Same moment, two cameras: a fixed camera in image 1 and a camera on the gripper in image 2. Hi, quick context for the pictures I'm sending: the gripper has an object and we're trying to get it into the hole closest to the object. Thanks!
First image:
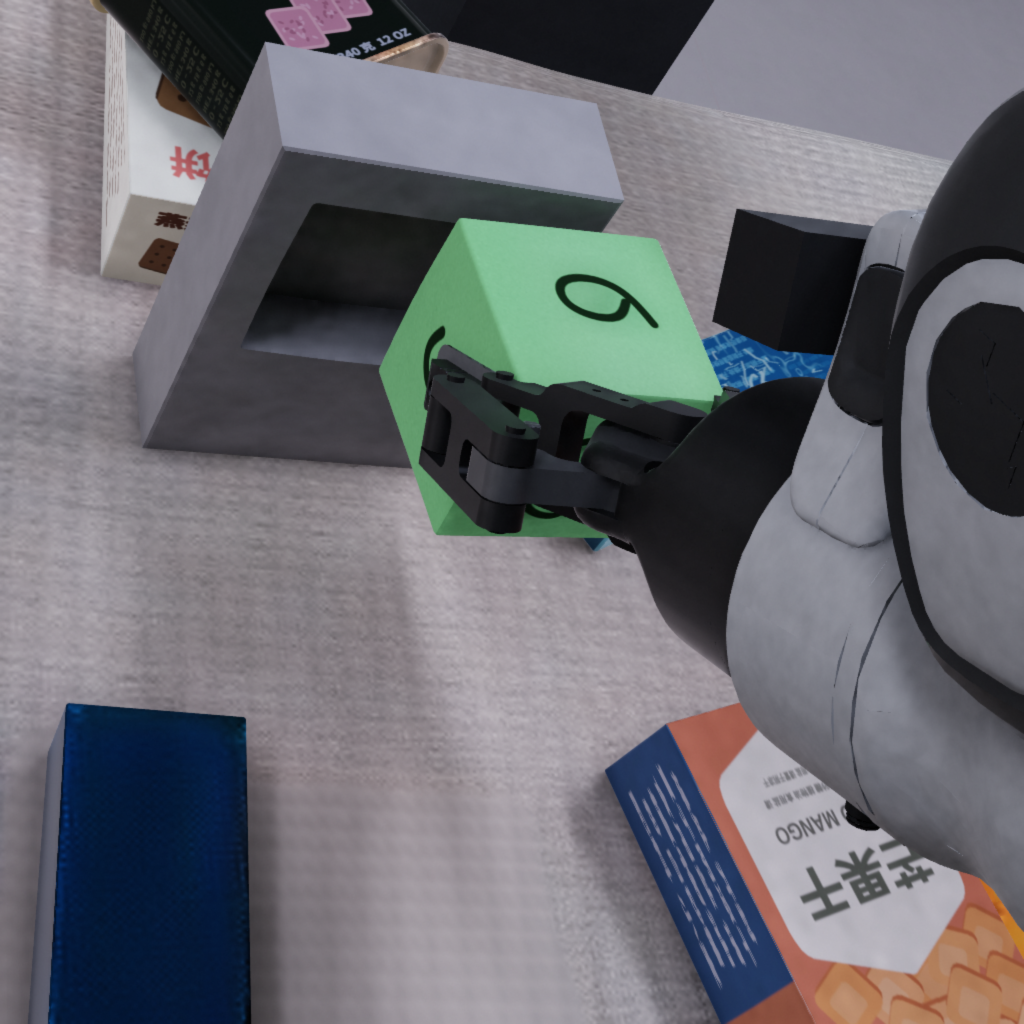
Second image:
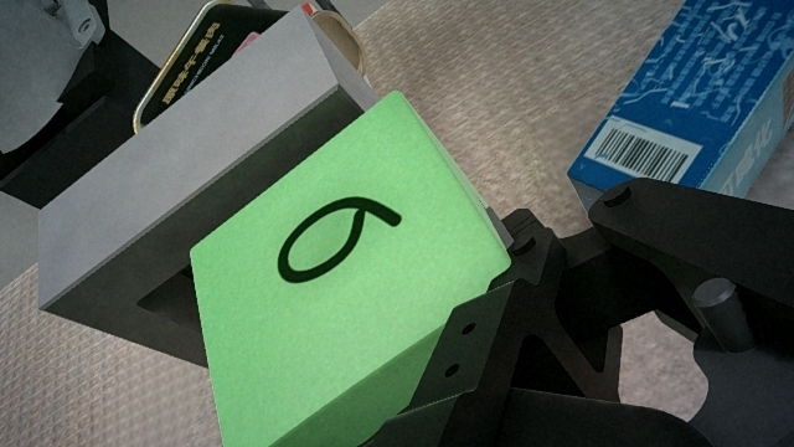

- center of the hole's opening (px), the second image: (296, 282)
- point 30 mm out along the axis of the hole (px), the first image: (400, 370)
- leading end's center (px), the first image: (514, 304)
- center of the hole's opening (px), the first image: (385, 293)
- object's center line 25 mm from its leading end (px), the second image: (385, 294)
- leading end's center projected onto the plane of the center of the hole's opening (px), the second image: (345, 202)

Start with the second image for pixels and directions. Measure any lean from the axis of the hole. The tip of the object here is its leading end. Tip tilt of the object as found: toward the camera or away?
As found, the tip is tilted 7° away from the camera.

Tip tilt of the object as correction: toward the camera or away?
As correction, the tip should be tilted 7° toward the camera.
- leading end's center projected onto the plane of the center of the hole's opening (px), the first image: (506, 269)

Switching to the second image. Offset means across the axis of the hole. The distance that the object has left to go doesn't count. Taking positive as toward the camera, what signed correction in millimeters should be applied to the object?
-31.2 mm

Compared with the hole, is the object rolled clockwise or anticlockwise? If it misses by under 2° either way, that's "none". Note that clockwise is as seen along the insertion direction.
none
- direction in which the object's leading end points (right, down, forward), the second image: [-0.33, -0.64, 0.70]
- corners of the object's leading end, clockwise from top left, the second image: (185, 247), (395, 85), (501, 223), (332, 342)
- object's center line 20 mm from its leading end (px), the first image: (532, 351)
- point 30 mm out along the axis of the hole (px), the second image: (319, 355)
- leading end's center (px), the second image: (359, 234)
